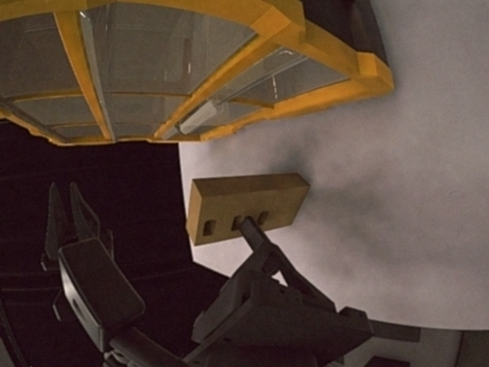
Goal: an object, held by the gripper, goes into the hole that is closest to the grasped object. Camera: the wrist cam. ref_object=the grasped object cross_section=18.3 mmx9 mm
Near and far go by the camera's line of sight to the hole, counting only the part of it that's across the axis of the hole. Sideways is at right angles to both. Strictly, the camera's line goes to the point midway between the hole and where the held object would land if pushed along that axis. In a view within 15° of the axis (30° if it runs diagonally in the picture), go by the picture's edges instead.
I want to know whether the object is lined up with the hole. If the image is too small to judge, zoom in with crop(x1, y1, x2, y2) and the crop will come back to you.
crop(210, 180, 310, 280)
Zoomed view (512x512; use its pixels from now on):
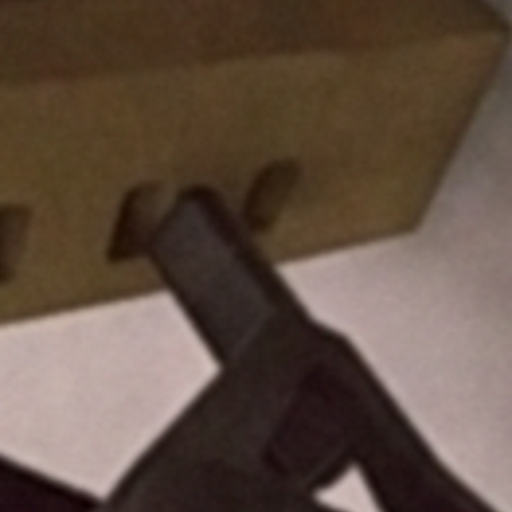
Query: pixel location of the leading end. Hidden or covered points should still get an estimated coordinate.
x=177, y=216
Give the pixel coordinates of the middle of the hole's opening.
x=140, y=223
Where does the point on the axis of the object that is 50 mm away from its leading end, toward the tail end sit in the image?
x=321, y=422
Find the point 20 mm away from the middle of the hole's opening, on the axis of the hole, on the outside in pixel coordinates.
x=191, y=301
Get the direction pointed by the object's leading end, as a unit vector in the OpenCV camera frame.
[-0.46, -0.57, 0.68]
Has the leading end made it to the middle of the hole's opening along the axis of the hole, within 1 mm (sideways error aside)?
yes
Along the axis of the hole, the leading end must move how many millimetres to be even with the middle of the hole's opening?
0 mm
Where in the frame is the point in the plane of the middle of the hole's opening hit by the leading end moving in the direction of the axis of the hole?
x=177, y=216
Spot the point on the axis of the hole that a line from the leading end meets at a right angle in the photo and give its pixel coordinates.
x=140, y=223
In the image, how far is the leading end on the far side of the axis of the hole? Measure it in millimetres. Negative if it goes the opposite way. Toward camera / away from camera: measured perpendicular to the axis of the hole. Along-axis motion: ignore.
+5
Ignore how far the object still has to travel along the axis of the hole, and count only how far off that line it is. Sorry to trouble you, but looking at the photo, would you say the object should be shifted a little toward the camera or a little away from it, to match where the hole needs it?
toward
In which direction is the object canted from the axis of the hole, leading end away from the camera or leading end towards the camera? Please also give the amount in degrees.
0°
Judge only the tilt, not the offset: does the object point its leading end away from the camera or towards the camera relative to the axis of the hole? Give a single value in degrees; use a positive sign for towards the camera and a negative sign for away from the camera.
0
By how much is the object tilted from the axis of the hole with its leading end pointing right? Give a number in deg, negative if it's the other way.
0
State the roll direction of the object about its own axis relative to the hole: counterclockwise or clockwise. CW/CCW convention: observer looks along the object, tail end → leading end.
clockwise
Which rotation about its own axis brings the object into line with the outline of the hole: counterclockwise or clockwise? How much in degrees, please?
counterclockwise, 26°
